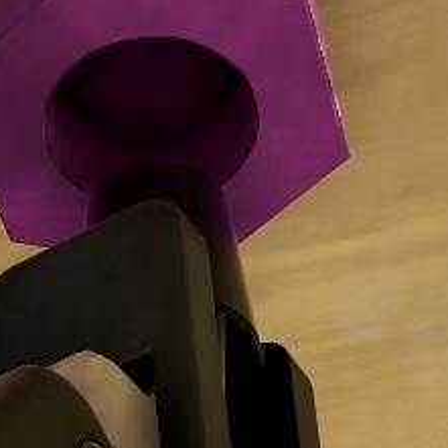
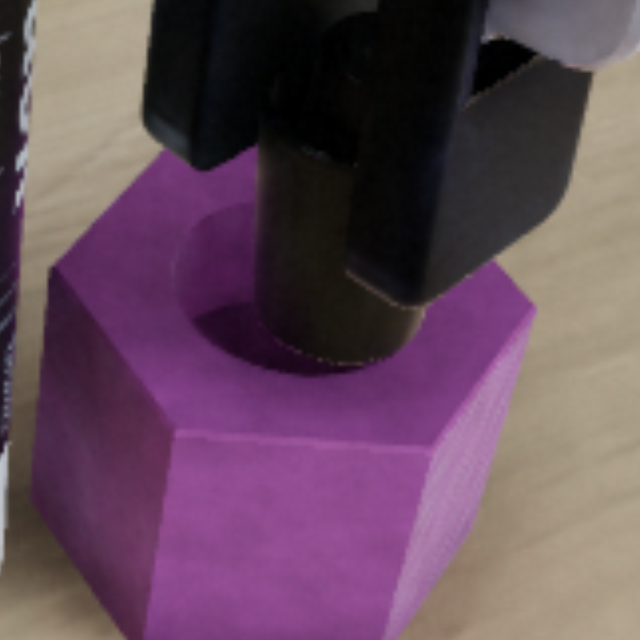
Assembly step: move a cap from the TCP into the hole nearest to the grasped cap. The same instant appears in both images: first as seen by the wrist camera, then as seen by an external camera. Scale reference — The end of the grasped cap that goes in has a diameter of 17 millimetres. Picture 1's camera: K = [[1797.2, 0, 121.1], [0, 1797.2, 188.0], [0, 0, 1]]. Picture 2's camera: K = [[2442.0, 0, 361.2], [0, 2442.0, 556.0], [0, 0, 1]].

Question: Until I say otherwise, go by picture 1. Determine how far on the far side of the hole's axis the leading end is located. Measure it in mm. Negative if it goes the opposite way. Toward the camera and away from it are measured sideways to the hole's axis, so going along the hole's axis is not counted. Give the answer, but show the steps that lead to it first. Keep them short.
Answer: Picture 1: leading end at [158, 214], hole at [151, 126]
Picture 2: leading end at [336, 302], hole at [297, 284]
Let g be the gap along the axis, d the offset away from picture 1's camera, and s the offset to the right in picture 1
s ≈ 0.0 mm
In picture 1 it looks 9.4 mm out along the axis: 0.61 g + 0.79 d = 9.4
In picture 2 it looks -0.9 mm out along the axis: 0.73 g - 0.6 d + 0.31 s = -0.9
Solving: g = 5.2 mm, d = 7.9 mm
Final answer: 7.9

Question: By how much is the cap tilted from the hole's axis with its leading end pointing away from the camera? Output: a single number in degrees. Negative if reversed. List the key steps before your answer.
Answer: If it were straight, the cap would be seen about 40° from end-on
It's seen about 40° from end-on
Its tail end leans 40 - 40 = 0°
Final answer: 0

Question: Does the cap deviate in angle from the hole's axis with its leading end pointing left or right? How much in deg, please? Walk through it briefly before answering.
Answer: Leading end at [158, 214]
10 mm back along its center line: [162, 277]
If it were straight, that would be at [163, 277]
The difference has a component of 1.2 px left
At about 9.84 px/mm, that's 1.2 / 9.84 = 0.1 mm
Its tail end leans asin(0.1 / 10) = 1° that way, so its leading end points right
Final answer: 1° right
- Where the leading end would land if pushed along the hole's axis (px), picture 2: [327, 345]
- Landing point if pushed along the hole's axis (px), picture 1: [155, 183]

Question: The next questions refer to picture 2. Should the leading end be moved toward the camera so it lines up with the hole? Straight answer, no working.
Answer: No

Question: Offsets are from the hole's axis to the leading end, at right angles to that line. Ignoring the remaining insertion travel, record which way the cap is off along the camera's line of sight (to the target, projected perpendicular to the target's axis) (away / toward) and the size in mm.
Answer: Toward, 6.9 mm
